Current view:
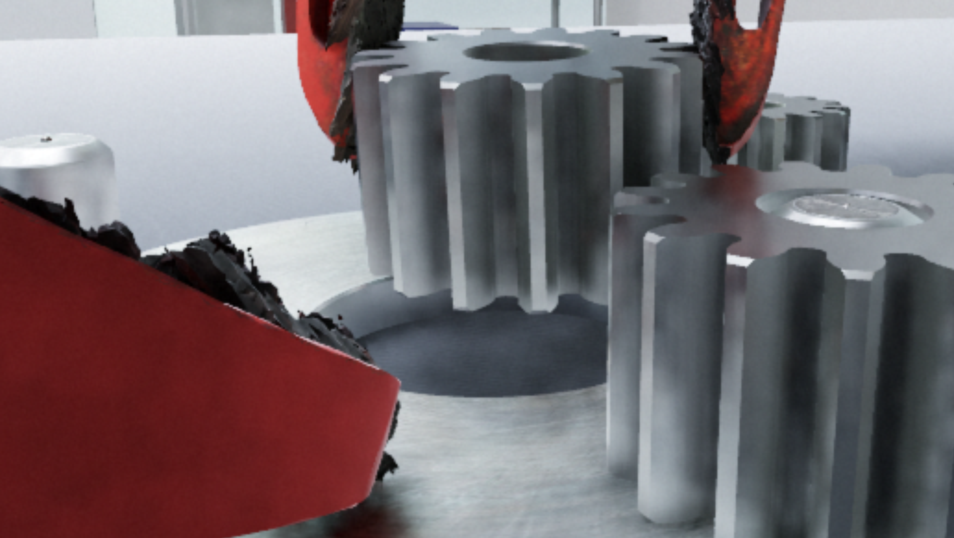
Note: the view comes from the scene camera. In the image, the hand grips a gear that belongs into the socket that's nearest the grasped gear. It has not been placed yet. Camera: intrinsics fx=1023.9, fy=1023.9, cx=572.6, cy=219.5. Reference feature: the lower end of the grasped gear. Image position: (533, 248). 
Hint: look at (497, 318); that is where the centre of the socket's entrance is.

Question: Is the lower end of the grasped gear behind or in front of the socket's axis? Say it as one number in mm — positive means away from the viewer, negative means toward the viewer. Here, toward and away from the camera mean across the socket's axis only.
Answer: -4.7
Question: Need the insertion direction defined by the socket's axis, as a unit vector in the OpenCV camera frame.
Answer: [0.00, 0.97, 0.24]
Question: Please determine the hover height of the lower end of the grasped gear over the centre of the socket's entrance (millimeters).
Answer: 11.0 mm
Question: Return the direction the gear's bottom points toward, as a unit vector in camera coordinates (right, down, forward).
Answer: [0.02, 0.95, 0.31]
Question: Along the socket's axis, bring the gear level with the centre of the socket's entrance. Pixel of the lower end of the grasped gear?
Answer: (533, 330)
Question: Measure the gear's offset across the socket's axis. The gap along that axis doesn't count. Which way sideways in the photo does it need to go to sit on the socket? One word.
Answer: left
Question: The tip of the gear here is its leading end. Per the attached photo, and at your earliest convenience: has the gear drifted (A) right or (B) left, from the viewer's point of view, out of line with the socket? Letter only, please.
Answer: A
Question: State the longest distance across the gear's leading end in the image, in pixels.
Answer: 333 px
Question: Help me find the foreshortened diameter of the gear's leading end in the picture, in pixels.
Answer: 115 px
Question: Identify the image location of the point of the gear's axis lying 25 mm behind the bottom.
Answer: (527, 53)
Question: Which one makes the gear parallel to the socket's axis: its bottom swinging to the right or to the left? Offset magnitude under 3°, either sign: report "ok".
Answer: ok
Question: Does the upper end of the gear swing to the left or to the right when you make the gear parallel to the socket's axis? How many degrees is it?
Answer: right, 1°
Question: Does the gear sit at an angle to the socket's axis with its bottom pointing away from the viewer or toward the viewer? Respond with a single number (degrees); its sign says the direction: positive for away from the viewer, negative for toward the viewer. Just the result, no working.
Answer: 4
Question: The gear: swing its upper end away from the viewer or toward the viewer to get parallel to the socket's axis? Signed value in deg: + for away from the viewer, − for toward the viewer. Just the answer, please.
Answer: 4
